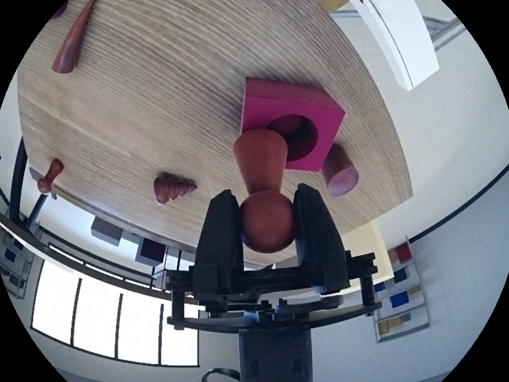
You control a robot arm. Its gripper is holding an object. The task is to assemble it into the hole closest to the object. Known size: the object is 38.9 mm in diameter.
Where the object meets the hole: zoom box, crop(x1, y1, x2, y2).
crop(120, 60, 360, 300)
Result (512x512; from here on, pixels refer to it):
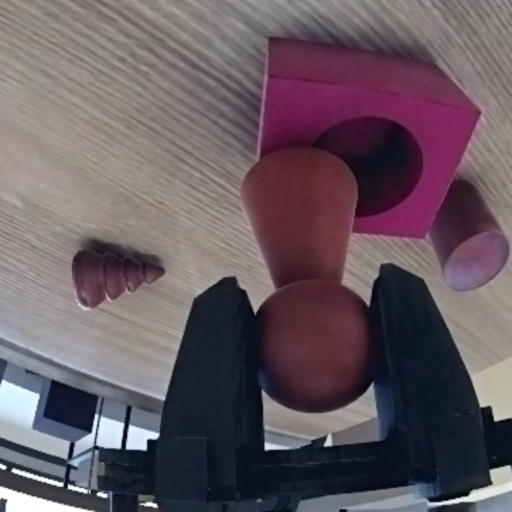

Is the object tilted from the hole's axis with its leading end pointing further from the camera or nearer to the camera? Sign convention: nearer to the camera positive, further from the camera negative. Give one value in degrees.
1

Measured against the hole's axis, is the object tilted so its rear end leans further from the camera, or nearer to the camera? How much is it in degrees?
1° further

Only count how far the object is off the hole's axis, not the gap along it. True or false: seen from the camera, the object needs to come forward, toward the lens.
True

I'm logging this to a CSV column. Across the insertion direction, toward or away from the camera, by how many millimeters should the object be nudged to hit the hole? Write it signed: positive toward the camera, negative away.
2.7

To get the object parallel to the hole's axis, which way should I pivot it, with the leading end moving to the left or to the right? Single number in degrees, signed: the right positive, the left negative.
0
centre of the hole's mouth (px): [364, 171]
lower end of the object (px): [298, 194]
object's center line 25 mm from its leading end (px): [304, 249]
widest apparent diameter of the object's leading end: 117 px
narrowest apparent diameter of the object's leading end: 90 px
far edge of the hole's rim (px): [369, 216]
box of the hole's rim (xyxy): [302, 116, 423, 217]
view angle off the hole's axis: 36°
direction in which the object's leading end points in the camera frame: [-0.04, -0.78, 0.63]
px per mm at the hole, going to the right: 3.0
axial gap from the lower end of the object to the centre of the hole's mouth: 2.5 mm
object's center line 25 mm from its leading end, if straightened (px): [303, 248]
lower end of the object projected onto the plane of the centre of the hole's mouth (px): [298, 190]
